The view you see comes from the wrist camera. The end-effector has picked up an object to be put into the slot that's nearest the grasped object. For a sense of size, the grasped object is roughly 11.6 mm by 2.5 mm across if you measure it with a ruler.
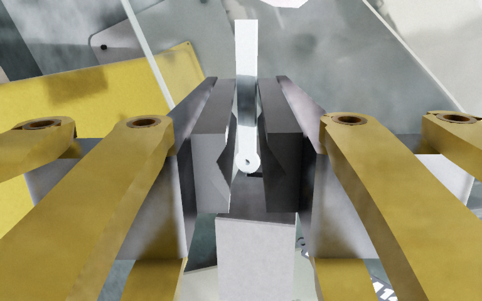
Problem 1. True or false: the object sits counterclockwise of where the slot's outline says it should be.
False.
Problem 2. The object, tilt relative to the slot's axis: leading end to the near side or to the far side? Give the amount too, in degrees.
Far side, 4 deg
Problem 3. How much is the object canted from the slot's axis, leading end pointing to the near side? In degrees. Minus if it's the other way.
-4
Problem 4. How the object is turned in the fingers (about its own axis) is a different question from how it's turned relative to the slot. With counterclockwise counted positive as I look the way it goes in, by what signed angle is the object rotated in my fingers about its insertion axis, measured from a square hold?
-22°
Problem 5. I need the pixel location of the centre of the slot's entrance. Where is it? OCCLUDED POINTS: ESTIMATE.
(261, 174)
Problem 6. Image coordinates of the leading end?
(247, 171)
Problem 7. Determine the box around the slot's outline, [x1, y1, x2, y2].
[244, 171, 276, 178]
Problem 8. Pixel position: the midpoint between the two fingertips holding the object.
(246, 103)
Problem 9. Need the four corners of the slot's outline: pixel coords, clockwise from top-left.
(246, 171), (276, 173), (275, 178), (244, 176)
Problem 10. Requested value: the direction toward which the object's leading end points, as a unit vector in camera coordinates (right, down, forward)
[0.02, 0.90, 0.44]
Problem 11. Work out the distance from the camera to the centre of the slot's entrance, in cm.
14.2 cm
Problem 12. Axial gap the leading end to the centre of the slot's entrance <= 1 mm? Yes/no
Yes
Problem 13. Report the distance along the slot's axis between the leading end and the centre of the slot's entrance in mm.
0.2 mm
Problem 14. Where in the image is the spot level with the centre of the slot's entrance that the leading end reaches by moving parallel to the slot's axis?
(247, 172)
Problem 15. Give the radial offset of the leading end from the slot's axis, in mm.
6.8 mm
